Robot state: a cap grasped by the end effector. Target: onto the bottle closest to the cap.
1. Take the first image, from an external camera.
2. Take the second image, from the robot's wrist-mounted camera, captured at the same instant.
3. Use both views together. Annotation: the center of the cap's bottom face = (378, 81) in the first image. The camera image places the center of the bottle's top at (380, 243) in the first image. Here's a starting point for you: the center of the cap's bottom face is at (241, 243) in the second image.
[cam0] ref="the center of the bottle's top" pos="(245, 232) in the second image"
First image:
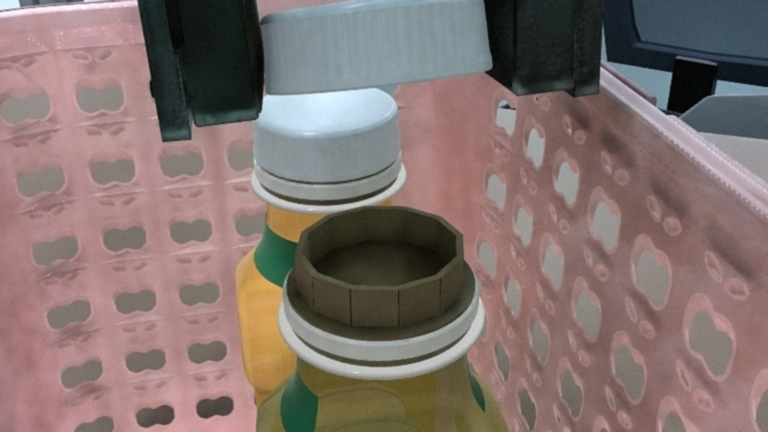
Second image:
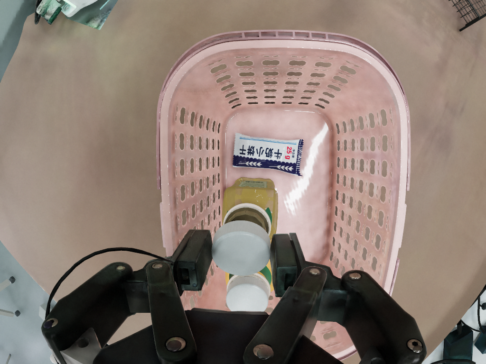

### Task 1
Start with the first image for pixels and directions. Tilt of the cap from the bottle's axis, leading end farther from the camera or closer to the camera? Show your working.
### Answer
If it were straight, the cap would be seen about 70° from end-on
It's seen about 87° from end-on
Its tail end leans 87 - 70 = 17° farther from the camera, so its leading end points closer to the camera
Final answer: closer

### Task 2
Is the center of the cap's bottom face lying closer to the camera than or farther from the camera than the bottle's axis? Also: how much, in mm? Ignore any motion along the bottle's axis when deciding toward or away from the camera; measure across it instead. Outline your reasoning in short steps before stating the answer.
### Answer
The first image: leading end at (378, 81), bottle at (380, 243)
The second image: leading end at (241, 243), bottle at (245, 232)
Let g be the gap along the axis, d the offset away from the first image's camera, and s the offset to the right in the first image
s ≈ 0.2 mm
In the first image it looks 27.8 mm out along the axis: 0.86 g + 0.51 d = 27.8
In the second image it looks 8.1 mm out along the axis: 0.33 g + 0.94 d + 0.06 s = 8.1
Solving: g = 34.4 mm, d = -3.5 mm
Final answer: 3.5 mm closer

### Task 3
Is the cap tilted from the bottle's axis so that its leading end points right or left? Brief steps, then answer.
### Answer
Leading end at (378, 81)
10 mm back along its center line: (372, 21)
If it were straight, that would be at (378, 23)
The difference has a component of 5.8 px left
At about 5.96 px/mm, that's 5.8 / 5.96 = 1.0 mm
Its tail end leans asin(1.0 / 10) = 6° that way, so its leading end points right
Final answer: right
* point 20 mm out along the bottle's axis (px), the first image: (378, 149)
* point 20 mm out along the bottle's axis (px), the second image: (243, 241)
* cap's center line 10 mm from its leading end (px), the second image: (240, 253)
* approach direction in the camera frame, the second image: [0.09, -0.12, 0.99]
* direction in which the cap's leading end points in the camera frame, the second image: [0.05, -0.42, 0.91]
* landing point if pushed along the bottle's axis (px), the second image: (245, 228)
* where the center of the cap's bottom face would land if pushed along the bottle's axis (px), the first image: (381, 252)
